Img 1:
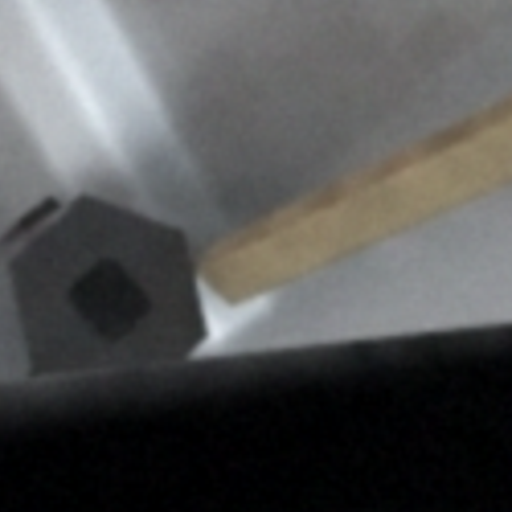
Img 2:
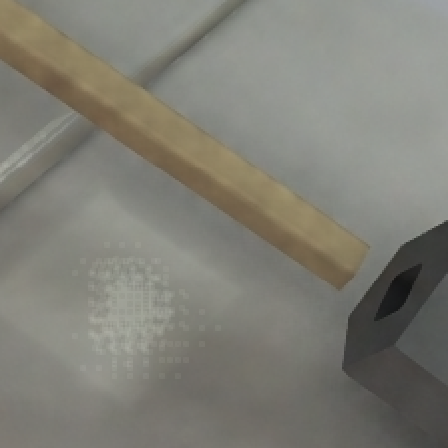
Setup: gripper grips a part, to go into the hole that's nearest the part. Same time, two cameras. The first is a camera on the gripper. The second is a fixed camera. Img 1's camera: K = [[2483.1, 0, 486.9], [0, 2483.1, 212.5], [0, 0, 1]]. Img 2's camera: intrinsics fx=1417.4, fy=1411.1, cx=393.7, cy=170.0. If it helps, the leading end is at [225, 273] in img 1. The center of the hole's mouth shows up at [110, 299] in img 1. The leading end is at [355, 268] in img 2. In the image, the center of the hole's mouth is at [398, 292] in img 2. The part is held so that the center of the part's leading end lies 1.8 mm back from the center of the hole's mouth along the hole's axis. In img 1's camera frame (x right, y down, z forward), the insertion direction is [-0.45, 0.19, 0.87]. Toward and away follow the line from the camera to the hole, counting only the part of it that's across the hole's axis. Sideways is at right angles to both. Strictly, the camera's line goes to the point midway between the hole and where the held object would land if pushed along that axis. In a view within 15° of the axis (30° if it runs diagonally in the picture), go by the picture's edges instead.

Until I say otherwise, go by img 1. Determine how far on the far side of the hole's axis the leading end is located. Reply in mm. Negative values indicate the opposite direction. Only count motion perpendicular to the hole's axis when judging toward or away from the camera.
+8.9
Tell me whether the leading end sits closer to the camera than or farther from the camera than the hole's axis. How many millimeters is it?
farther, 8.9 mm
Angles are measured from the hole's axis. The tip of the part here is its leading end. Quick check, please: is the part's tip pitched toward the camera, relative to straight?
Yes
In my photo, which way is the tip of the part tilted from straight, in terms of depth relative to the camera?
Toward the camera
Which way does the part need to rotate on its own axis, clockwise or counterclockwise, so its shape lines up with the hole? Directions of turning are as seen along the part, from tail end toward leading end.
clockwise
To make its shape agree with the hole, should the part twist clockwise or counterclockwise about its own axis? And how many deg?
clockwise, 9°
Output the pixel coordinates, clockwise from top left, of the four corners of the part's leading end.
[218, 237], [258, 274], [233, 309], [193, 272]
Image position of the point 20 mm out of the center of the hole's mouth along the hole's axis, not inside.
[202, 254]
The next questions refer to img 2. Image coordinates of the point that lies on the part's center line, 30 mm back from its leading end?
[90, 86]
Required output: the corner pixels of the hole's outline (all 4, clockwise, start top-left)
[394, 276], [425, 260], [402, 308], [371, 323]
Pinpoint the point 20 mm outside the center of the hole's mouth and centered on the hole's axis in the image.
[222, 157]
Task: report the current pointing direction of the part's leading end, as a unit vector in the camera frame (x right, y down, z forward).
[0.81, 0.57, 0.13]
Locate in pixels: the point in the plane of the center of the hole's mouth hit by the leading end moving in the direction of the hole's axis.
[369, 279]
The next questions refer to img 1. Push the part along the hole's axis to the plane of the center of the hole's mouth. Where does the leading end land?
[217, 277]
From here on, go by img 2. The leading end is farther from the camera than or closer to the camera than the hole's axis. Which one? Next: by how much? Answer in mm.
farther, 9.1 mm
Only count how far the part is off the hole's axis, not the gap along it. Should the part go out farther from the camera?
No
